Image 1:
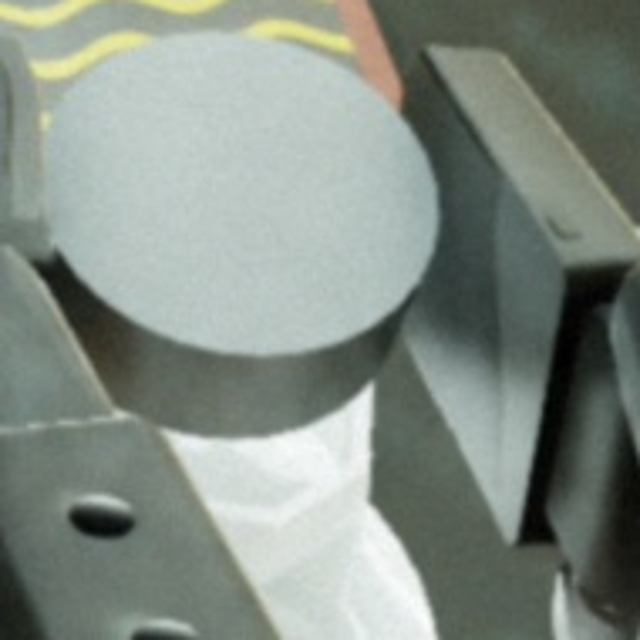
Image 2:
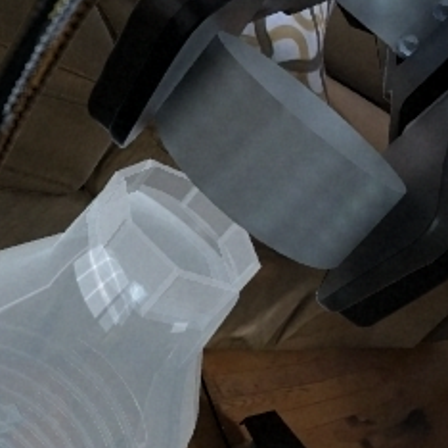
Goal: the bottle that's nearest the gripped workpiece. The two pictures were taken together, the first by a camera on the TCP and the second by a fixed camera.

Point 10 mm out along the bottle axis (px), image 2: [233, 170]
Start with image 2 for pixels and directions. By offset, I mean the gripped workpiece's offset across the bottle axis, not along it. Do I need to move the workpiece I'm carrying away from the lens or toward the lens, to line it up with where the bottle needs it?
I need to move it away from the lens.
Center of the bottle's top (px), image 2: [190, 221]
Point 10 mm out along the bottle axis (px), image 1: [247, 322]
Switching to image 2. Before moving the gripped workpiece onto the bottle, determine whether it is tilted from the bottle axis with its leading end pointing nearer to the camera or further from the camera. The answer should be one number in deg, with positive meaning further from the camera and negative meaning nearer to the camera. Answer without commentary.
-6
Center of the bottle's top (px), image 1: [228, 399]
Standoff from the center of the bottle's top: 12 mm
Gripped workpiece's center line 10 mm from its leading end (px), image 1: [232, 200]
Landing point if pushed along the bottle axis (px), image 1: [191, 367]
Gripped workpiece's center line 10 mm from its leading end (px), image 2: [304, 121]
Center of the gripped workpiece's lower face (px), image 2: [252, 182]
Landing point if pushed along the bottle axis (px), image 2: [199, 244]
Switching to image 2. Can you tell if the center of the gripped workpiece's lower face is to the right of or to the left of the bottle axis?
Right
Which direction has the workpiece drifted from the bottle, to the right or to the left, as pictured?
It has drifted to the right.
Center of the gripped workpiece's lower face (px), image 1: [211, 274]
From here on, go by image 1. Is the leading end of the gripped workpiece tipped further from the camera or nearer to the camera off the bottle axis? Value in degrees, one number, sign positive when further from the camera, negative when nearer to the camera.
6
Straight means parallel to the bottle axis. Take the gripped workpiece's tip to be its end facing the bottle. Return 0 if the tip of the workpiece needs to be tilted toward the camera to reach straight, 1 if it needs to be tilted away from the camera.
0
